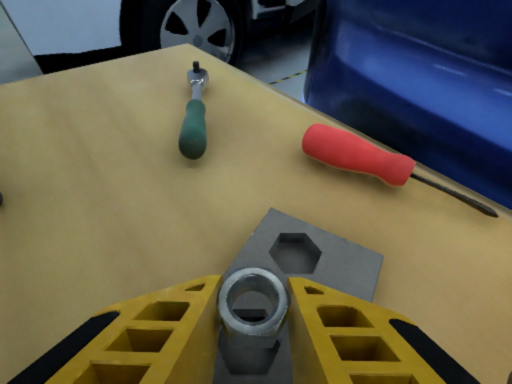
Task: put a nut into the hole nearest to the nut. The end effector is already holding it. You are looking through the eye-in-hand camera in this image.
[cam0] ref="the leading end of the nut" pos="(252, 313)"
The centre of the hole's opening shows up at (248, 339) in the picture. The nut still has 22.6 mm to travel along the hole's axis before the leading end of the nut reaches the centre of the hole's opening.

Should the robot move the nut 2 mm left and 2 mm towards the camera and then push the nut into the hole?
No. Swing the nut's tail end 4 degrees towards the camera, pivoting on its bottom. Then make that move, and push it straight in.
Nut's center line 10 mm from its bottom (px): (252, 299)
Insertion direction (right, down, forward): [0.00, 0.70, 0.72]
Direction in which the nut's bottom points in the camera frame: [-0.02, 0.74, 0.67]
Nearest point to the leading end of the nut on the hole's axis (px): (247, 320)
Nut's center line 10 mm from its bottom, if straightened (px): (252, 301)
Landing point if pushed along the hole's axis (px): (253, 333)
